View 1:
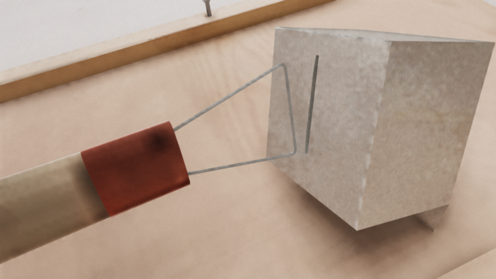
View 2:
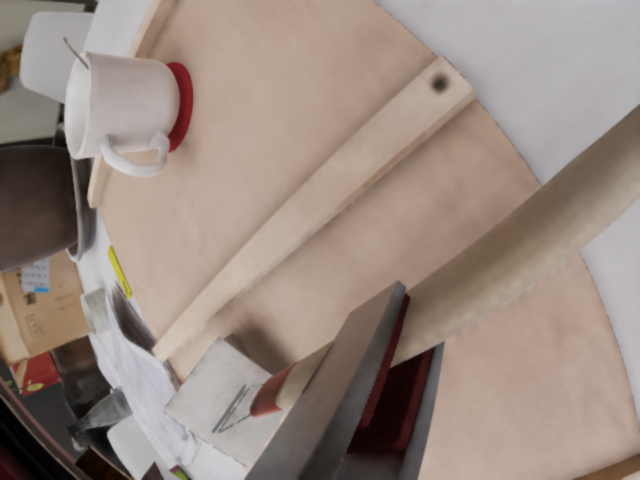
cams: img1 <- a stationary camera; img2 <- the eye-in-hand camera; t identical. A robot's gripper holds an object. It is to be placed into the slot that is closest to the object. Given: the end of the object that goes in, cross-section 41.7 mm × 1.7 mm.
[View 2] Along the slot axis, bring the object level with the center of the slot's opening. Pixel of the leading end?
[232, 408]
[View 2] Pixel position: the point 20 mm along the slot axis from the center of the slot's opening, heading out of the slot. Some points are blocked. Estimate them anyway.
[234, 410]
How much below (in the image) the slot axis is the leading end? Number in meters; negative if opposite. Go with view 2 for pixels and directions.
0.000
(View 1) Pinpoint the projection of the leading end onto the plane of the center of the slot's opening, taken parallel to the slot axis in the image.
[308, 109]
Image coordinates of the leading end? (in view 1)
[292, 110]
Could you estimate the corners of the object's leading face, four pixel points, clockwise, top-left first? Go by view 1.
[286, 62], [287, 63], [298, 152], [296, 151]
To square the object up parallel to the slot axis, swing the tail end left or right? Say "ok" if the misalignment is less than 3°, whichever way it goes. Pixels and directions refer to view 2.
Left
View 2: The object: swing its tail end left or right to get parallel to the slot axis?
Left
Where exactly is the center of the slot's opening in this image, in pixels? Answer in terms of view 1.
[311, 107]
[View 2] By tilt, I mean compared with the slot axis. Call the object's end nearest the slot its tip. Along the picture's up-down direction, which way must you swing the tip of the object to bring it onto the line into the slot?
Upward
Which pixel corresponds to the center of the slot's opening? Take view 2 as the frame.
[229, 408]
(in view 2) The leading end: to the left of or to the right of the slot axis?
Right
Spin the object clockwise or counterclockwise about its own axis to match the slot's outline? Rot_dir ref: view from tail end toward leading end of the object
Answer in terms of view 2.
Counterclockwise
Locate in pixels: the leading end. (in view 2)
[234, 409]
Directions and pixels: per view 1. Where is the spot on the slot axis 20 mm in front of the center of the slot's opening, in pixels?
[268, 110]
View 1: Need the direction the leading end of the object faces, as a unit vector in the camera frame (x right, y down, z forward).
[0.89, -0.35, 0.30]
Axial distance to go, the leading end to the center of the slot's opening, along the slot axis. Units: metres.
0.008 m
